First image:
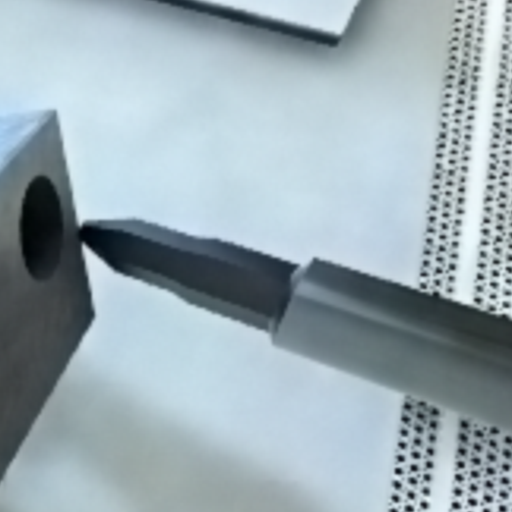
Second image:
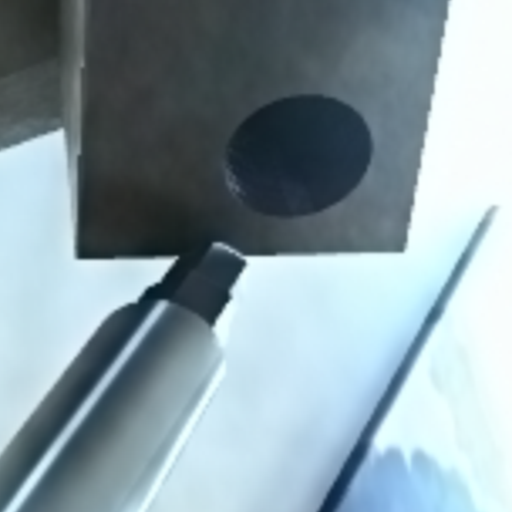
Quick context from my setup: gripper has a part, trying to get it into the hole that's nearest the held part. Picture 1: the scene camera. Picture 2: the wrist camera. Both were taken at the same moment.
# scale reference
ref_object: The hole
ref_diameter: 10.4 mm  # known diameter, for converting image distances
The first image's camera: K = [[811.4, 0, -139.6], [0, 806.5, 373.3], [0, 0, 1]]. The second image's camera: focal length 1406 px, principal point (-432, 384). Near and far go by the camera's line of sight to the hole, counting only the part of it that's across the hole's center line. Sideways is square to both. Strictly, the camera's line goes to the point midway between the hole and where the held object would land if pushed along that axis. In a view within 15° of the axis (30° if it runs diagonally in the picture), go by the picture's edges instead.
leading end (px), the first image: (81, 230)
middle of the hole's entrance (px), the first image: (42, 229)
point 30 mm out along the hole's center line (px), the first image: (417, 210)
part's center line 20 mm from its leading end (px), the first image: (275, 296)
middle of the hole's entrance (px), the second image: (296, 157)
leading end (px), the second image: (225, 255)
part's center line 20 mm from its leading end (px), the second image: (162, 349)
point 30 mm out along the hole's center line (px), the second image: (378, 373)
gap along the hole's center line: 0.0004 m
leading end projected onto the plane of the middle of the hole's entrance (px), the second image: (224, 252)
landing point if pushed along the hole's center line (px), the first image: (77, 230)
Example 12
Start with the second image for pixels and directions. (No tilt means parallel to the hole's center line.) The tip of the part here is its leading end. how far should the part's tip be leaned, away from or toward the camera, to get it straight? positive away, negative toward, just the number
-15°
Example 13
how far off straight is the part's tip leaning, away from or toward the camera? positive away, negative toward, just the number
+15°
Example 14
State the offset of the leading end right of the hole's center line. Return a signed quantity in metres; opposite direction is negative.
-0.0069
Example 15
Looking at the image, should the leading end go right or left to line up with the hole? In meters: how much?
0.0069 m right
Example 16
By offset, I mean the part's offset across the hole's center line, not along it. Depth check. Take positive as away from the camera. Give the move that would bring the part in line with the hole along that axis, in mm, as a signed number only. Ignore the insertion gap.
-6.4
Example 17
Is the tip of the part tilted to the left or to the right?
The tip is tilted to the right.
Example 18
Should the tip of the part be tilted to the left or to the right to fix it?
The tip should be tilted to the left.
